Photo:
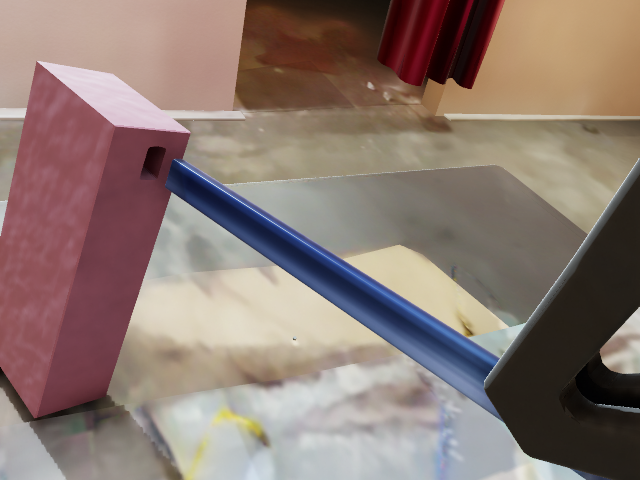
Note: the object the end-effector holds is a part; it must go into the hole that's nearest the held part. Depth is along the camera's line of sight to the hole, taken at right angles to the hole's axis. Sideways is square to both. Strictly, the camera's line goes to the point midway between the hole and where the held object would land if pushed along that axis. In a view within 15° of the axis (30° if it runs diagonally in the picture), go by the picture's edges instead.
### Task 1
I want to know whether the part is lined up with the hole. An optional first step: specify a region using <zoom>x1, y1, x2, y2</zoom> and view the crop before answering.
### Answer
<zoom>110, 100, 250, 240</zoom>
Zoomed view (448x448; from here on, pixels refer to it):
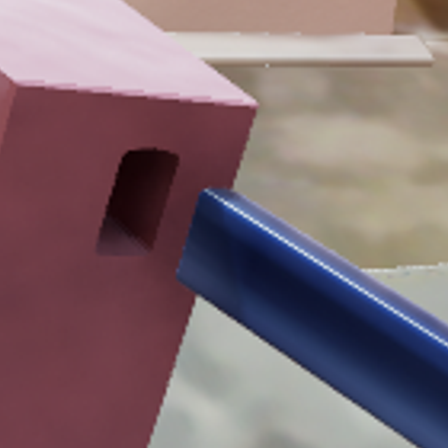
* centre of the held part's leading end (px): [207, 234]
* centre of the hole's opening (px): [137, 202]
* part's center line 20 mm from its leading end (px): [349, 328]
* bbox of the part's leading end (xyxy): [172, 184, 242, 283]
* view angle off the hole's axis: 43°
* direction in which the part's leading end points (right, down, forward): [-0.71, -0.44, 0.55]
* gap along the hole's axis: 4 mm
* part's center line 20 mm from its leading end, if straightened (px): [347, 350]
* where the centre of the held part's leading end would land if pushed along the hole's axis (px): [178, 211]
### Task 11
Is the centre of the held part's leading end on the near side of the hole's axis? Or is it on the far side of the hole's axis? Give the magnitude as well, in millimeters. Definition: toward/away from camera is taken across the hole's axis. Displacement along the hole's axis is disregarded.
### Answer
4 mm to the far side
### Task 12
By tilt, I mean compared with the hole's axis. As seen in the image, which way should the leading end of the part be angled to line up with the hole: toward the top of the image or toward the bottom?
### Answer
top
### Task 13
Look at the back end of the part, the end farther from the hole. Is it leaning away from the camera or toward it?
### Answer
Toward it
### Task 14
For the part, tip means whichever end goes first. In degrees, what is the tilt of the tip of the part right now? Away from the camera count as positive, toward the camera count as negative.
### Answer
+4°
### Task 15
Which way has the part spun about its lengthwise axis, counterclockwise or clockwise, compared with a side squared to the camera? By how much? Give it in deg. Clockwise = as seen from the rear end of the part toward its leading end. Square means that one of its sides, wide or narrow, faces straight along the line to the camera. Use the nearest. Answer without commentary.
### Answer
22° counterclockwise
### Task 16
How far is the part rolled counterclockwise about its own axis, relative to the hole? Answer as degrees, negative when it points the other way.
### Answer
-3
